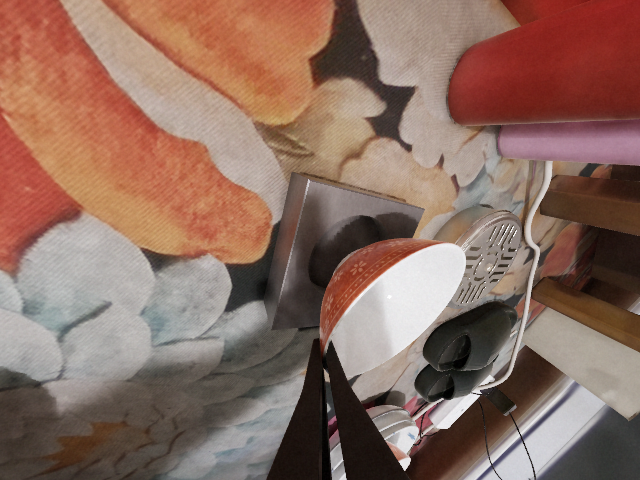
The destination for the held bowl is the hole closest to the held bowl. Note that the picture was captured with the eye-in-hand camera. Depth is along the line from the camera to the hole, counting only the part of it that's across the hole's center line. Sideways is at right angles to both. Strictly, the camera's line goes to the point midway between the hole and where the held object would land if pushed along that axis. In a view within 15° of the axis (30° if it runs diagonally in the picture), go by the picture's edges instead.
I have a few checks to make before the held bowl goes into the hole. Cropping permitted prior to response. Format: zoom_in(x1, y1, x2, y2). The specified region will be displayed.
zoom_in(290, 150, 470, 330)
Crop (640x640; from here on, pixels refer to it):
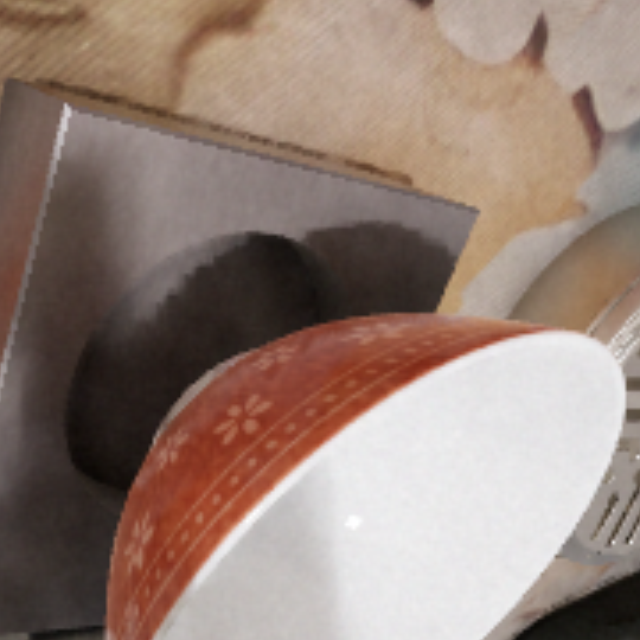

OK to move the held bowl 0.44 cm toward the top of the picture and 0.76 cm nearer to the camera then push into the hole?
Not yet. Tilt the held bowl's back end 2° toward the top of the picture and 9° nearer to the camera, pivoting on its leading end. Then make that move, and guide it straight in.
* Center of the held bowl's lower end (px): x=235, y=431
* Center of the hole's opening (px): x=220, y=390
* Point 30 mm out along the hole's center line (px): x=300, y=464
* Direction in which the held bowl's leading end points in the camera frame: [-0.46, -0.51, 0.73]
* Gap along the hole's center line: 0.46 cm
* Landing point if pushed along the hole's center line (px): x=224, y=421
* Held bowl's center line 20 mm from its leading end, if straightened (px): x=287, y=482
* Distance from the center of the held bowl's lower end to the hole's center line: 0.88 cm
